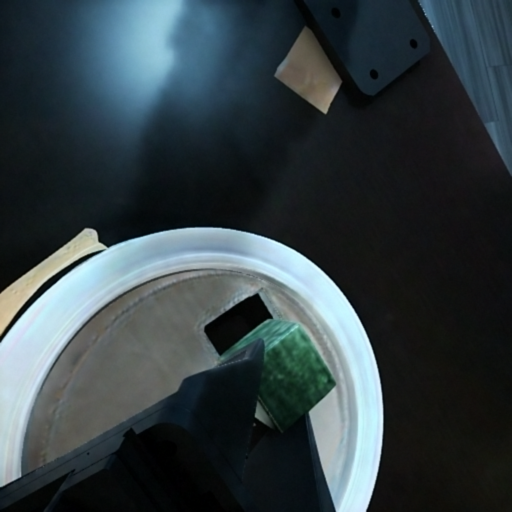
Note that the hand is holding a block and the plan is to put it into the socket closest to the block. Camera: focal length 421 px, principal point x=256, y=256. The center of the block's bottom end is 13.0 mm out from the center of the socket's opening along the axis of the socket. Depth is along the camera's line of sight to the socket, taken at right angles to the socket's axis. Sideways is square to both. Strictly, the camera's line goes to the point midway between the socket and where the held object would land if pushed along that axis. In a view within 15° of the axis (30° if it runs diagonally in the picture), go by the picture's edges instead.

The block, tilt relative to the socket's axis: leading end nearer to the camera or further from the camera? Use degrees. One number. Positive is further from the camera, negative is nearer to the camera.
1
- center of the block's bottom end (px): x=260, y=365
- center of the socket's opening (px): x=252, y=339
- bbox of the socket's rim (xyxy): [201, 285, 299, 395]
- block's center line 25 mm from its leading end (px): x=286, y=376
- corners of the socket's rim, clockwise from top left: x=201, y=328, x=261, y=285, x=299, y=349, x=243, y=395
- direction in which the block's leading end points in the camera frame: [-0.38, 0.09, 0.92]
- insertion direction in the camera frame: [-0.39, 0.07, 0.92]
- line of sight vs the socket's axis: 24°
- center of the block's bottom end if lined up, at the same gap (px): x=264, y=342
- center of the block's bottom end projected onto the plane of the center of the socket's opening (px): x=249, y=360
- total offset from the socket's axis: 9.9 mm
